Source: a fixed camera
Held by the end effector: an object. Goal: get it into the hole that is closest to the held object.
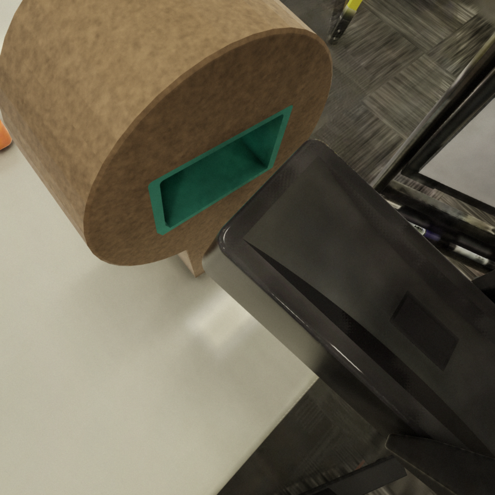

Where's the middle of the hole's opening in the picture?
(223, 173)
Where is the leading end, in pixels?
(251, 199)
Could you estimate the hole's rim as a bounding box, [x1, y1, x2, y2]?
[159, 112, 286, 230]
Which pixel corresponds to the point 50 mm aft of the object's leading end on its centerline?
(366, 306)
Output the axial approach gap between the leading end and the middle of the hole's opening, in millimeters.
16.7 mm
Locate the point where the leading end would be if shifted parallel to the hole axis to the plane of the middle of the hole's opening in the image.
(219, 162)
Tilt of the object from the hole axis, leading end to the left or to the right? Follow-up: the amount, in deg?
Left, 6°
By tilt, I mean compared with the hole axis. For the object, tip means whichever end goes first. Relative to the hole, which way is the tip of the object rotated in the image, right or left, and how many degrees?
Left, 6 degrees
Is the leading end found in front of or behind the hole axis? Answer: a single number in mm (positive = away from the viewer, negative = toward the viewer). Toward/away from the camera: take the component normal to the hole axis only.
-8.4
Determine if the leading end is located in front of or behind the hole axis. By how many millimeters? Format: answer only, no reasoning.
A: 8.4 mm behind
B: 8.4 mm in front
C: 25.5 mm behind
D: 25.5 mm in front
B
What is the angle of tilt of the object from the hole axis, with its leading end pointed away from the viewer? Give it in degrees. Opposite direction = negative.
-15
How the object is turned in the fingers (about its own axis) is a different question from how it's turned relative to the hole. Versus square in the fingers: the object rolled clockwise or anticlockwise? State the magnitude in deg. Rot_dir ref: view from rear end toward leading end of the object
Anticlockwise, 9°
